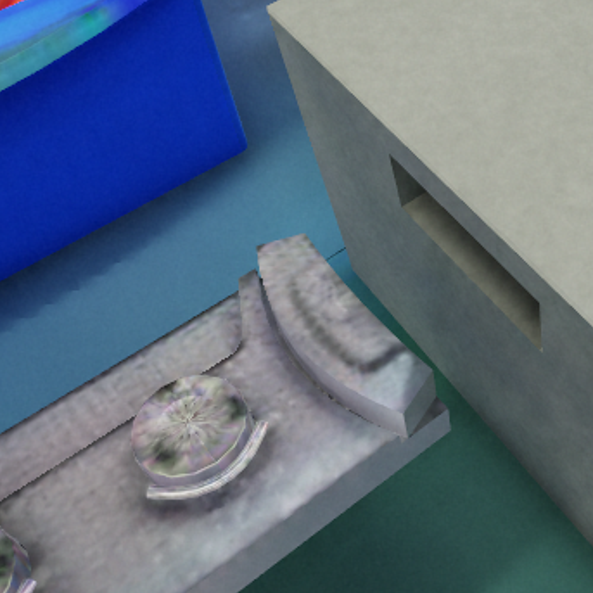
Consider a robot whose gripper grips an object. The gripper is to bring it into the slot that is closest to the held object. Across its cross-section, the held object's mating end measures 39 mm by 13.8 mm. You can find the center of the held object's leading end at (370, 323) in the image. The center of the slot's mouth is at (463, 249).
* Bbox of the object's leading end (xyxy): [303, 234, 449, 426]
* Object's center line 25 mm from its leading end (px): (228, 418)
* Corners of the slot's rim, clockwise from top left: (388, 152), (539, 302), (542, 352), (401, 207)
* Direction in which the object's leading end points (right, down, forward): [0.76, -0.50, 0.42]
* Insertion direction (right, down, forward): [0.78, -0.52, 0.36]
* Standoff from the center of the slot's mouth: 19 mm
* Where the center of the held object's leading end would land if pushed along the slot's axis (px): (469, 257)
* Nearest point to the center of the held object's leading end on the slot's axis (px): (364, 315)

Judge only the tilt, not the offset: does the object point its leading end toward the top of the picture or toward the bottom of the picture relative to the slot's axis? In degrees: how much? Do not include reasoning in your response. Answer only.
0°

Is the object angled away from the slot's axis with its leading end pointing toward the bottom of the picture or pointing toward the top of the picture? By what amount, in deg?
0°

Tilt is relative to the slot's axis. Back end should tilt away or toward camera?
away

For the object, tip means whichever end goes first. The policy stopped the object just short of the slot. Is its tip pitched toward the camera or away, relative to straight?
Its tip is pitched away from the camera.
